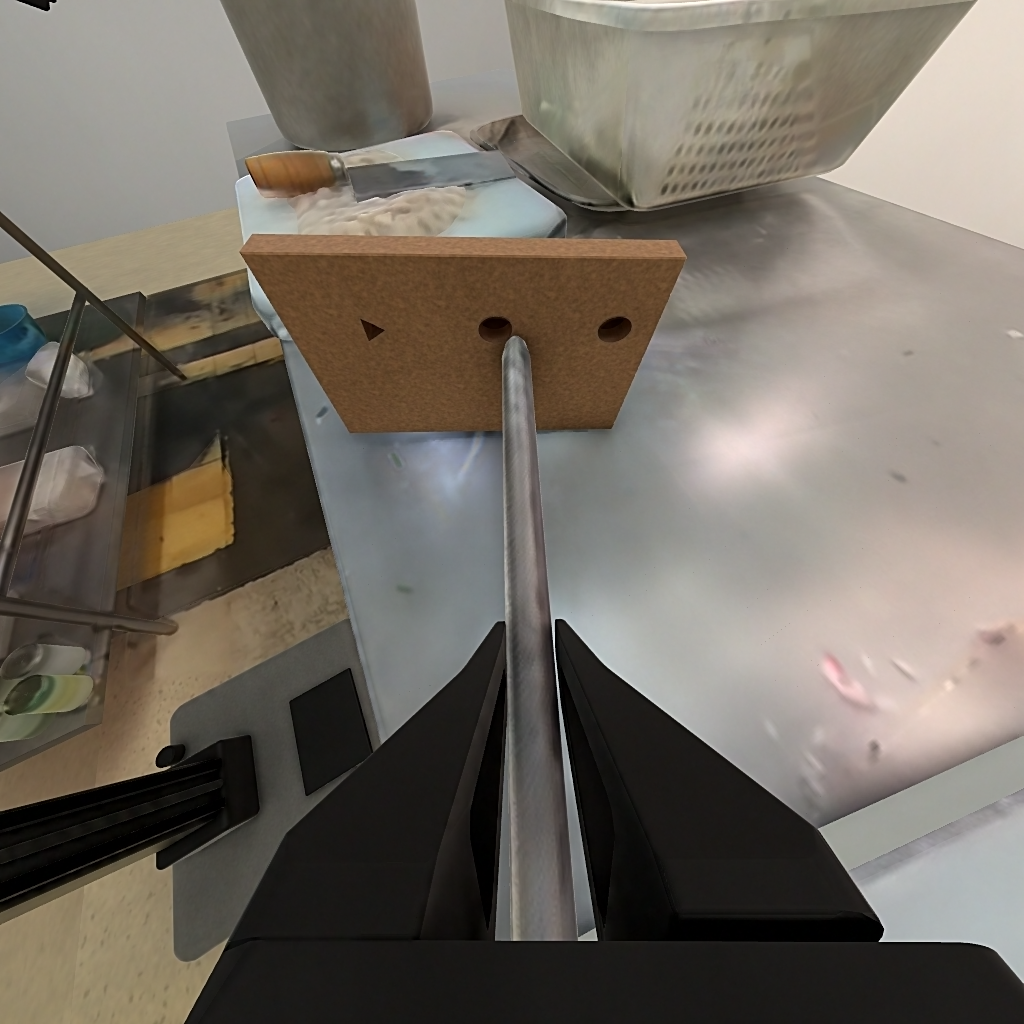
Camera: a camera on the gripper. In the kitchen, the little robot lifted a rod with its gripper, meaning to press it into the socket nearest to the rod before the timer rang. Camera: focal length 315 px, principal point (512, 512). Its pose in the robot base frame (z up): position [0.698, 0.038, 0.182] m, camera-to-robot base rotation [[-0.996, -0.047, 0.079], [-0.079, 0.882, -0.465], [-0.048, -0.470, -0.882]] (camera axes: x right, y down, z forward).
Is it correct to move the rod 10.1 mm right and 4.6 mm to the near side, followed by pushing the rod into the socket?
No. That move goes the wrong way. Swing the rod's rear end 4.3° to the near side, pivoting on its leading end. Shift the rod 10.1 mm left and 4.6 mm to the near side. Then push it straight in.
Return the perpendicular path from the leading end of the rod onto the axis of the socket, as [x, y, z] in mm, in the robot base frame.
[10.0, 1.3, 4.6]
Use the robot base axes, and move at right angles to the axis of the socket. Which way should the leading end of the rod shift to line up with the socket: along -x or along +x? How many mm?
10.0 mm +x
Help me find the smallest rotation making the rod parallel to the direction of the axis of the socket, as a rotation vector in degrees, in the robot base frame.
[4, 1, 1]
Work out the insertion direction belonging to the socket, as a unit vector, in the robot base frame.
[0.13, -0.99, 0.00]
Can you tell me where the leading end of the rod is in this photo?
(515, 339)
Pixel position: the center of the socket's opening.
(495, 330)
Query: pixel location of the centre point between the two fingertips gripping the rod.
(530, 634)
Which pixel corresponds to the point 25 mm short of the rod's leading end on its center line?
(517, 374)
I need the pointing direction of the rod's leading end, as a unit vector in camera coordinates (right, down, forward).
[-0.03, -0.91, 0.40]
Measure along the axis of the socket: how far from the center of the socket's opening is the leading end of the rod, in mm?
1.8 mm
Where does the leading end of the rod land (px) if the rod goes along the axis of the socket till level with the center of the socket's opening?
(515, 337)
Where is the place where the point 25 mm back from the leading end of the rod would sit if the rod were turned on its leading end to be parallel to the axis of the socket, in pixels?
(518, 370)
